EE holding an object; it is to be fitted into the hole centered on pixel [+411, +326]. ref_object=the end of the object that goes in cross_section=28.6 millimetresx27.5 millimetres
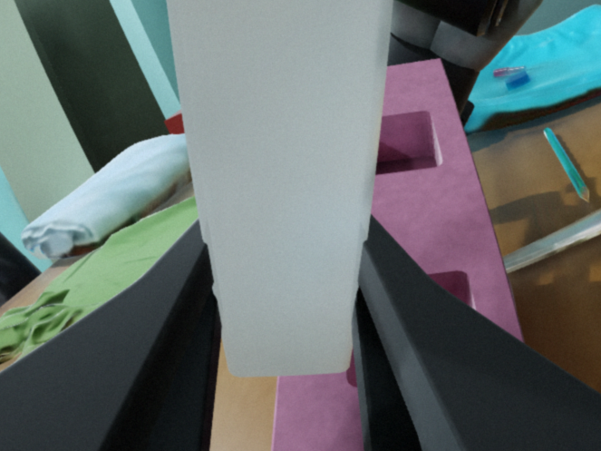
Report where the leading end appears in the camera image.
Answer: [285, 326]
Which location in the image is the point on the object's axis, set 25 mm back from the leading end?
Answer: [283, 262]
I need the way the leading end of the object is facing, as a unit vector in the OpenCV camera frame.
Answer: [0.00, 0.83, 0.56]
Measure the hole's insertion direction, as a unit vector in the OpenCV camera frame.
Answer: [0.20, 0.85, 0.48]
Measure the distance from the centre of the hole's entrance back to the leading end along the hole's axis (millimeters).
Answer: 11.6
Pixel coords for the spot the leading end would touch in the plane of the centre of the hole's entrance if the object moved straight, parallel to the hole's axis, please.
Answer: [295, 352]
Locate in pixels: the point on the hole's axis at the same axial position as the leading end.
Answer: [408, 298]
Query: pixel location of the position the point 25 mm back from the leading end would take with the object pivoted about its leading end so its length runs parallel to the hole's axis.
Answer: [259, 257]
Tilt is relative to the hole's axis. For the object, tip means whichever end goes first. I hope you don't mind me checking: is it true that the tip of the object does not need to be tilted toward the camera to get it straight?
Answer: No
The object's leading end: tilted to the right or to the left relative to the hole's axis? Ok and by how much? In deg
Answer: 11 degrees left
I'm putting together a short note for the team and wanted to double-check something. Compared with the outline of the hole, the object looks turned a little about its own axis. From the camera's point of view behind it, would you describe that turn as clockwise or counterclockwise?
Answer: Counterclockwise
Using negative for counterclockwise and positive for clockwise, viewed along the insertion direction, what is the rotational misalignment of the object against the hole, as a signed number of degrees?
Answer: -7°
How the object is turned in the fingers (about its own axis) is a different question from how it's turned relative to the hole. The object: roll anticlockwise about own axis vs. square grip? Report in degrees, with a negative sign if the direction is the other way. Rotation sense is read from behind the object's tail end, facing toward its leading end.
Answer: 4
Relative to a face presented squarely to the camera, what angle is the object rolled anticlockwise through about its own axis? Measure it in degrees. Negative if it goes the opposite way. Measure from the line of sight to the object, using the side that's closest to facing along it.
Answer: 2
